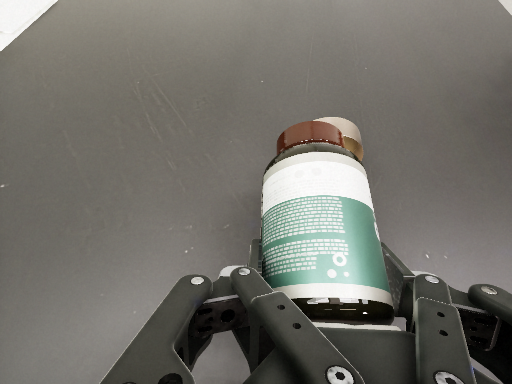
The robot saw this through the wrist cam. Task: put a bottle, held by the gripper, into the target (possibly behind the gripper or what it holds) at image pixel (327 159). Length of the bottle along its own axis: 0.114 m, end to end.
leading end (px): (309, 145)
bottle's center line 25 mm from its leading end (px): (311, 174)
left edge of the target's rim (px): (294, 164)
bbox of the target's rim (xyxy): [294, 135, 362, 179]
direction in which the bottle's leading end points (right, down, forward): [0.04, -0.85, 0.52]
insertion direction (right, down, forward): [0.03, -0.83, 0.56]
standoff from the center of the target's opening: 8.1 mm
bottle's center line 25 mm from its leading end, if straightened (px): (312, 173)
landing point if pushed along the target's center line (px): (308, 136)
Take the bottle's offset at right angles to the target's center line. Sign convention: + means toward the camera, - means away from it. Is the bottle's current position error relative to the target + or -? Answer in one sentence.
The error is +.
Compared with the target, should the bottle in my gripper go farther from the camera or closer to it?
It should go farther from the camera.
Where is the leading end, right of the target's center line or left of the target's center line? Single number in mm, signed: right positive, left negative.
-11.5
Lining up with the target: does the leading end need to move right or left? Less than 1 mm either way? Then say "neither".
right
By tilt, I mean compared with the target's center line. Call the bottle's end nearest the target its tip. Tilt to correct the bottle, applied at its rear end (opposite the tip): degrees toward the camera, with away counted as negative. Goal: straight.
3°
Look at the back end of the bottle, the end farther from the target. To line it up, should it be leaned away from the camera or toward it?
Toward it
